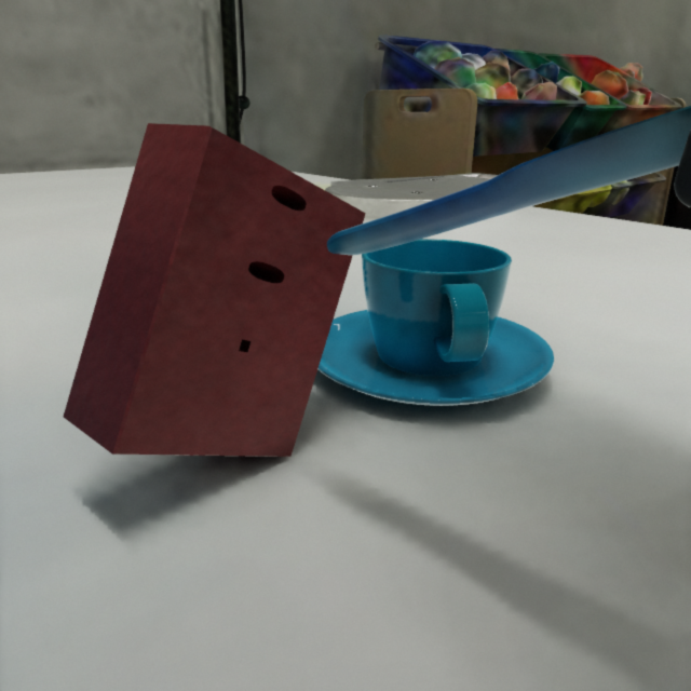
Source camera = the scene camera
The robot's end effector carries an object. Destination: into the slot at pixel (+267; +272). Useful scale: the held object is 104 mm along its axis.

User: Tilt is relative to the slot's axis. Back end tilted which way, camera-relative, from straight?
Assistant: Toward the camera.
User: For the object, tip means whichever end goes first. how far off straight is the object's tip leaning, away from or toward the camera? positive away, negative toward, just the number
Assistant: +4°
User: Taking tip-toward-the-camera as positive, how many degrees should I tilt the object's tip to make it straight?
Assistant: 4 degrees
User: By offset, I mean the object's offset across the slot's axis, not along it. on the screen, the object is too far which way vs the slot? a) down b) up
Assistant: b
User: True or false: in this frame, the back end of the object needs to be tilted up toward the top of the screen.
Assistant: False
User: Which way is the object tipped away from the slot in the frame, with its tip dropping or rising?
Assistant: dropping
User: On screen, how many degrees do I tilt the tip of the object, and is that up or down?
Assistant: 21°, up
